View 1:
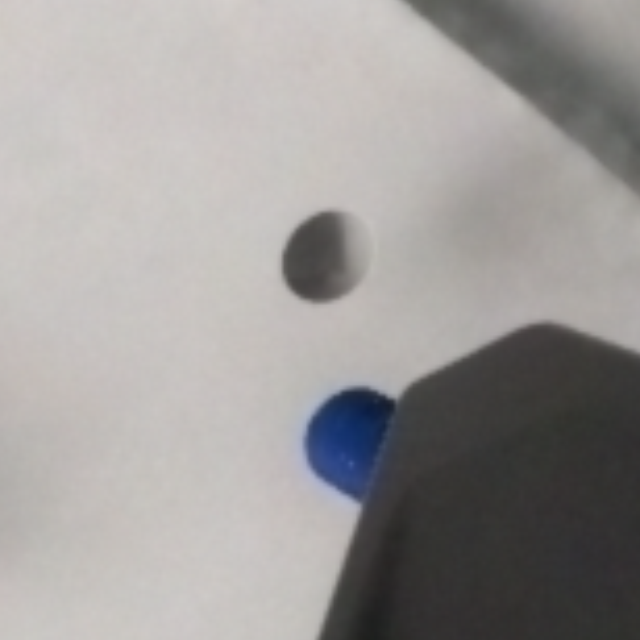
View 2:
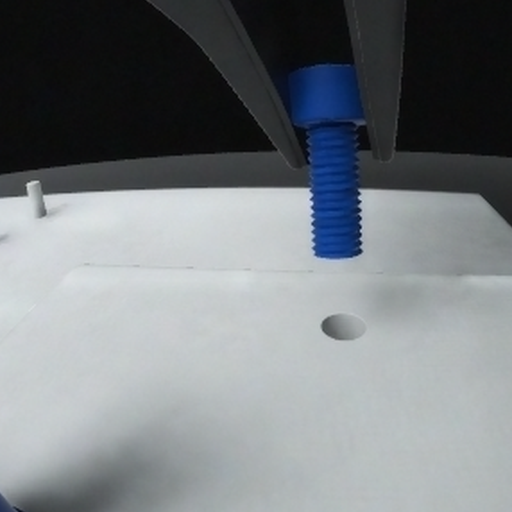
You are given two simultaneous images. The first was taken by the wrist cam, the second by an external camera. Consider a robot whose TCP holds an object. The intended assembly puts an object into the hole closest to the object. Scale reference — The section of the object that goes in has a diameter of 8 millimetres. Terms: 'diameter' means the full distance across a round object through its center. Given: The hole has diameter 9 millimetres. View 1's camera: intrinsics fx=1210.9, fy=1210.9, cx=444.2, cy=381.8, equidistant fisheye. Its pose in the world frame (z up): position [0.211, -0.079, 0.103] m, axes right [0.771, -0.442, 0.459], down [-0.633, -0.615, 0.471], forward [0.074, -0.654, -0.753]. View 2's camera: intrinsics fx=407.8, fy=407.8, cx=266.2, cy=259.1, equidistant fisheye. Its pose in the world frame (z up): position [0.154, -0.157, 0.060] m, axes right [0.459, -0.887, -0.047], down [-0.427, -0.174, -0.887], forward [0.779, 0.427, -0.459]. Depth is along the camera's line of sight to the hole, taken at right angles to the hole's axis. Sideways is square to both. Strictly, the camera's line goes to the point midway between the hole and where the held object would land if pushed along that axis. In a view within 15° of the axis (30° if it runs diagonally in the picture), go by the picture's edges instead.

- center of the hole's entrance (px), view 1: [329, 257]
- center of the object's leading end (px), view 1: [348, 435]
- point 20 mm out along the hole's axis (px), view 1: [427, 356]
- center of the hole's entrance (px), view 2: [344, 325]
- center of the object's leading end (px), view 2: [337, 253]
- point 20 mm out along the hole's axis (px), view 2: [349, 234]
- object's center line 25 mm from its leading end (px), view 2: [329, 94]
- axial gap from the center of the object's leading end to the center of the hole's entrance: 20.5 mm
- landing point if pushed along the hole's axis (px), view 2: [332, 352]
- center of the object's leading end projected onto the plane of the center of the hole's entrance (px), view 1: [259, 322]
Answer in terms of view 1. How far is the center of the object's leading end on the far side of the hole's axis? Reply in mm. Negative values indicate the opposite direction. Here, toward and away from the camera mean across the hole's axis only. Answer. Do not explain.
0.3
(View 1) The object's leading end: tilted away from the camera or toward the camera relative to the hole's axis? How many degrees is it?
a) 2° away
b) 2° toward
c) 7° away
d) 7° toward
c
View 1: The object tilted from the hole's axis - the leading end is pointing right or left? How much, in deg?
left, 13°
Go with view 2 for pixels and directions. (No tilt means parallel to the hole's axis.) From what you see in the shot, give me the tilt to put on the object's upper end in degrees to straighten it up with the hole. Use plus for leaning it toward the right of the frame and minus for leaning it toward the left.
4°
